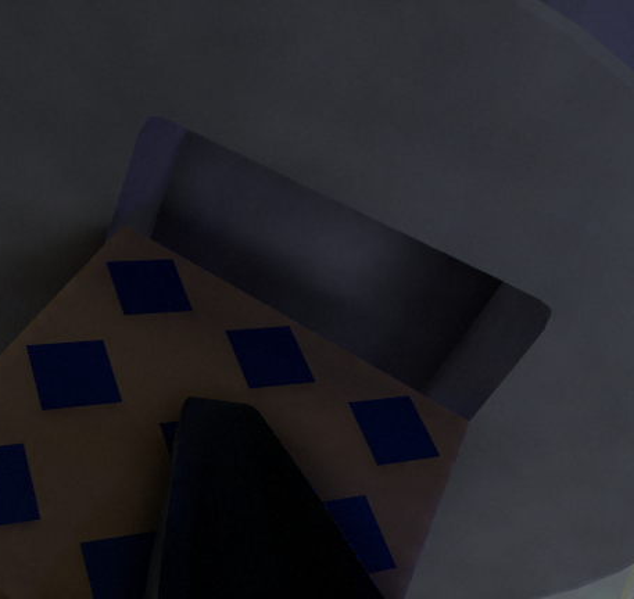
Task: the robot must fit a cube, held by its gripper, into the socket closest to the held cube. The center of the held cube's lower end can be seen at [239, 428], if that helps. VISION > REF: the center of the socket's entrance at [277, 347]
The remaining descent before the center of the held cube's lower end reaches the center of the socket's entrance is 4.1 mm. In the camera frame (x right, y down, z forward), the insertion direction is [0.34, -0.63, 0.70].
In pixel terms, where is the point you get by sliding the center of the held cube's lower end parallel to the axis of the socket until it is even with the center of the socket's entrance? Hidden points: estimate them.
[247, 410]
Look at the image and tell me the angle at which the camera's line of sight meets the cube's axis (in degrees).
51°
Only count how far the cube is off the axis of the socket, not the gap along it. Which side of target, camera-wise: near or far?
Far.
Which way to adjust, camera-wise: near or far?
Near.
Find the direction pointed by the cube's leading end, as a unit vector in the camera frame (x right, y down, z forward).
[0.42, -0.57, 0.70]
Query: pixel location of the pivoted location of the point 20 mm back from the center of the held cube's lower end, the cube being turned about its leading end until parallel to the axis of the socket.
[194, 527]
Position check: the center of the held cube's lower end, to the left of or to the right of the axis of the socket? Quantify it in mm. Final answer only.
left, 0.1 mm
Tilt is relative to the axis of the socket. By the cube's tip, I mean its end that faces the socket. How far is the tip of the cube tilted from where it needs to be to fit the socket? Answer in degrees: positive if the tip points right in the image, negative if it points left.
+6°
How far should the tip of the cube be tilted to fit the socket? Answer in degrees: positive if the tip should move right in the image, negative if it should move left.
-6°
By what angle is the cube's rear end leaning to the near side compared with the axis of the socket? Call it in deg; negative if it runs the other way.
1
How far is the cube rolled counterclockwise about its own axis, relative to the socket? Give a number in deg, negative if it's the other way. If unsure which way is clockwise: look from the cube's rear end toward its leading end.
1
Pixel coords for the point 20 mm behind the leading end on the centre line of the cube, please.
[182, 519]
